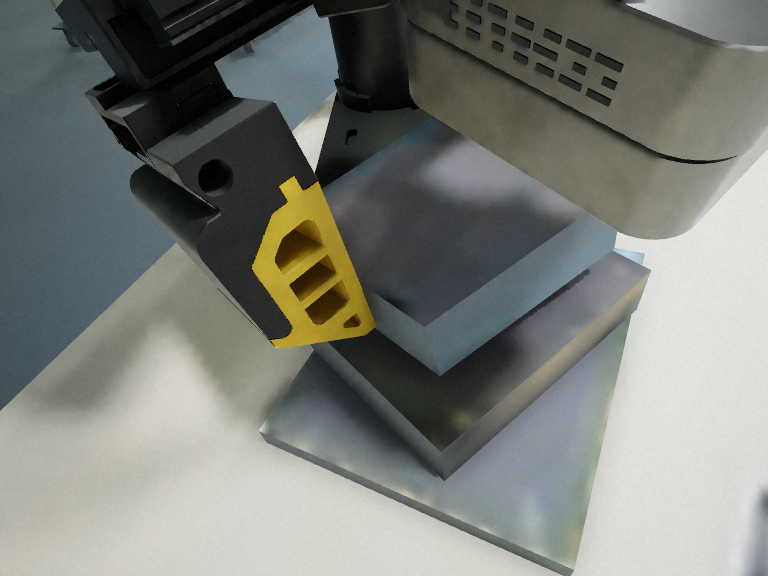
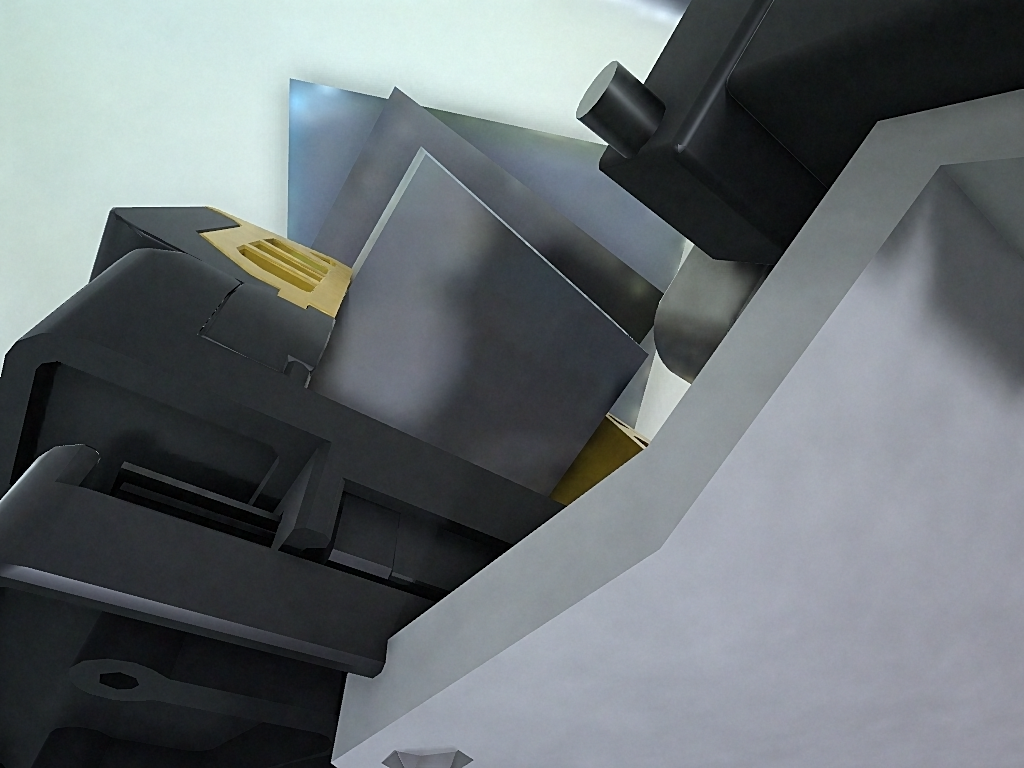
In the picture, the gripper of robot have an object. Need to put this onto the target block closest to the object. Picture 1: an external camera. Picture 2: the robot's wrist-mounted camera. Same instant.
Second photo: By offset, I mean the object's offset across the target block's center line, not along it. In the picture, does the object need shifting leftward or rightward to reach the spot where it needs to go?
It needs shifting rightward.
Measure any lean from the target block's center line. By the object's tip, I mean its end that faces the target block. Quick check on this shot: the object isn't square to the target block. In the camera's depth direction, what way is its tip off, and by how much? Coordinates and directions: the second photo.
Toward the camera, 6°
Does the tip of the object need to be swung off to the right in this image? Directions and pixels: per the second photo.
Yes.
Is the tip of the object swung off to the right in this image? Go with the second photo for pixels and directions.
No.
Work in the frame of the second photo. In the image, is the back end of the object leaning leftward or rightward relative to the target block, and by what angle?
Rightward, 3°
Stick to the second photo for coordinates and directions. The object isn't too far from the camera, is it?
Yes, it is.
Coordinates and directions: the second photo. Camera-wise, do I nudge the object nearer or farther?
nearer
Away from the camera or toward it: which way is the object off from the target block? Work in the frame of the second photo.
away
